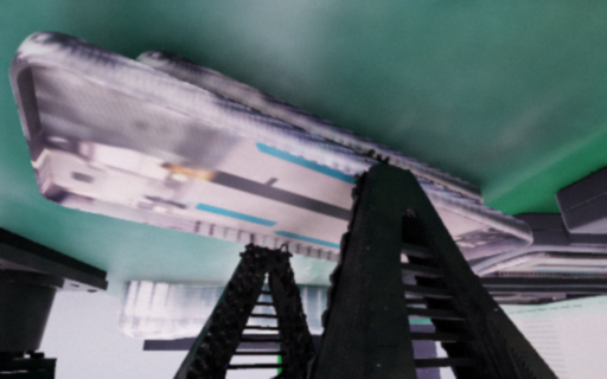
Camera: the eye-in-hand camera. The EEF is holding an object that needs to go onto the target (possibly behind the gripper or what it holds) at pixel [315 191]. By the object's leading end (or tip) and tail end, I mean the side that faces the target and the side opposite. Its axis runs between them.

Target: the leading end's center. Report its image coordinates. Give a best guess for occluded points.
(311, 204)

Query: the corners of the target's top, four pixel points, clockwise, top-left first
(134, 57), (492, 203), (379, 238), (99, 176)

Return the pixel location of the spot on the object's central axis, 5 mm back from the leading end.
(310, 217)

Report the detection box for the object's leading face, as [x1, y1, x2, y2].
[18, 7, 537, 261]

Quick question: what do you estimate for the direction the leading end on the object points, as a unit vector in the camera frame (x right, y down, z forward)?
[0.04, -0.89, 0.45]

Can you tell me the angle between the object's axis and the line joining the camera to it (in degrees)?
65.8 deg

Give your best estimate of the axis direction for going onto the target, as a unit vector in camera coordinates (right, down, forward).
[-0.01, -0.91, 0.42]

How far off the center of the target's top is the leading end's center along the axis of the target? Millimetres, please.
16.6 mm

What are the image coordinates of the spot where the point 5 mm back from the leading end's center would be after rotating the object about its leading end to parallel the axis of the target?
(311, 217)

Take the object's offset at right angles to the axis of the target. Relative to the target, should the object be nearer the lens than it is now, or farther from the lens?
Farther

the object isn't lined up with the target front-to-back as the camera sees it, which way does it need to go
back, away from the camera

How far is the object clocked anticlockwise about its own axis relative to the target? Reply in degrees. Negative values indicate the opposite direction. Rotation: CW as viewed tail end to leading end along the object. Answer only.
+3.2

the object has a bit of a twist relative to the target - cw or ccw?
ccw

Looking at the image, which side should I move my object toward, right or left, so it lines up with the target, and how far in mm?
Right, 2.0 mm

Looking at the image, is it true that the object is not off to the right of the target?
Yes

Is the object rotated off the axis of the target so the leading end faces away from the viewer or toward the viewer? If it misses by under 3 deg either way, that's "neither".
neither

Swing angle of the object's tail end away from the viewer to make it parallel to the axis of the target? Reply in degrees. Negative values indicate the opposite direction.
+2.3

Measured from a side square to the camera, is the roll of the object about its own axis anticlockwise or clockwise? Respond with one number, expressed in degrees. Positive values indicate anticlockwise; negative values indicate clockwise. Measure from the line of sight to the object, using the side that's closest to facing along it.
-32.3

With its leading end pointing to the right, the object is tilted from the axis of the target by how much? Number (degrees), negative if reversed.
+2.6
